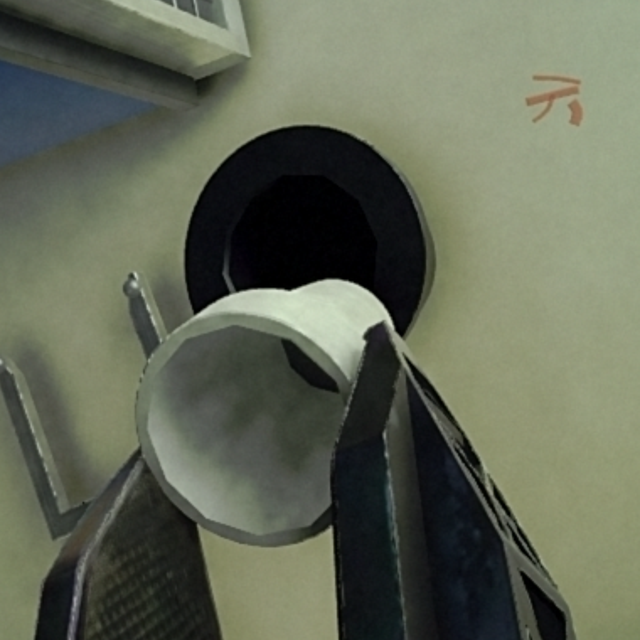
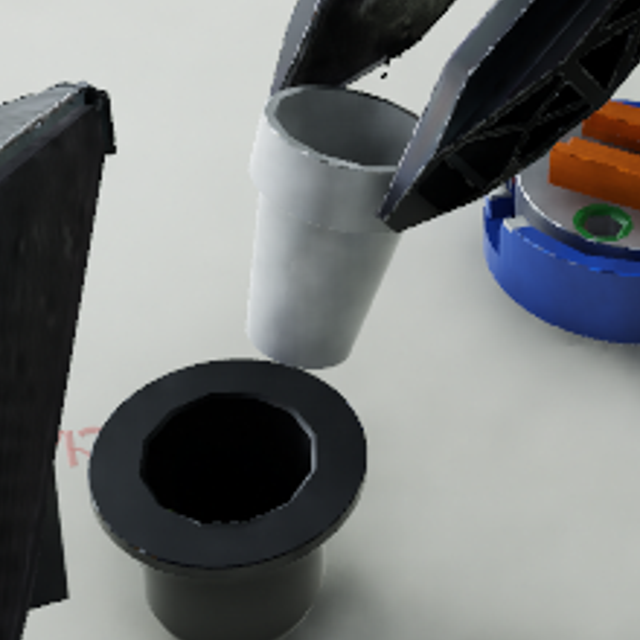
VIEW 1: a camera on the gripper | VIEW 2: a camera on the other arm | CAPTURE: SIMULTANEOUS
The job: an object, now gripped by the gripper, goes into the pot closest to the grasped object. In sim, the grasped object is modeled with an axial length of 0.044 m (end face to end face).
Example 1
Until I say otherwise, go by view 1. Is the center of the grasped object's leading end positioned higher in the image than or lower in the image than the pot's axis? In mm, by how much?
13.9 mm lower

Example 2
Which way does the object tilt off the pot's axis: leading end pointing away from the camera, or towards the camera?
Away

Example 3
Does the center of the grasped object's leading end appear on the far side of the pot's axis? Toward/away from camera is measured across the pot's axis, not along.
No

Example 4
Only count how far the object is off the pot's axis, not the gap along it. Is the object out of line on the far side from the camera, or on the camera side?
On the camera side, 13.9 mm.

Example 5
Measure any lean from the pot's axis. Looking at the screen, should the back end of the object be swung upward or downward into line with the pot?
upward

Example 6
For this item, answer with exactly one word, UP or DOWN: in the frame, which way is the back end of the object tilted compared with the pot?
DOWN

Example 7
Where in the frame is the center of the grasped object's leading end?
[337, 337]

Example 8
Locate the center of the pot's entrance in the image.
[296, 258]

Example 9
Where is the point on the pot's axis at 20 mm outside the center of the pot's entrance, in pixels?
[245, 254]

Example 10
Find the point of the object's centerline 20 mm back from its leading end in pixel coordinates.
[301, 374]

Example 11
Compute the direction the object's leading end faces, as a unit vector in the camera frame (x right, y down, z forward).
[0.36, -0.22, 0.90]

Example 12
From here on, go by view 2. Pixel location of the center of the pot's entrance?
[228, 454]

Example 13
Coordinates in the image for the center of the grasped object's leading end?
[299, 338]

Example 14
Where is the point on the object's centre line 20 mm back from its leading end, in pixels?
[323, 244]

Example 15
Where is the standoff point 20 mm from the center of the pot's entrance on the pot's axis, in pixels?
[224, 369]

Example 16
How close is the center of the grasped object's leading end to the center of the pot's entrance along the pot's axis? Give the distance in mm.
13.2 mm

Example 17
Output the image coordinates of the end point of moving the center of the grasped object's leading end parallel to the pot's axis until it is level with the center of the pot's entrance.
[300, 392]

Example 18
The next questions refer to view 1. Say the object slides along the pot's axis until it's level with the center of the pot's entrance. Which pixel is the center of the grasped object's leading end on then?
[366, 334]

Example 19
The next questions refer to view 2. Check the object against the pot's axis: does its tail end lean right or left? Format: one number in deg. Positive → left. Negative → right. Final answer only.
-14

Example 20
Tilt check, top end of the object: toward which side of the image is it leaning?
Right
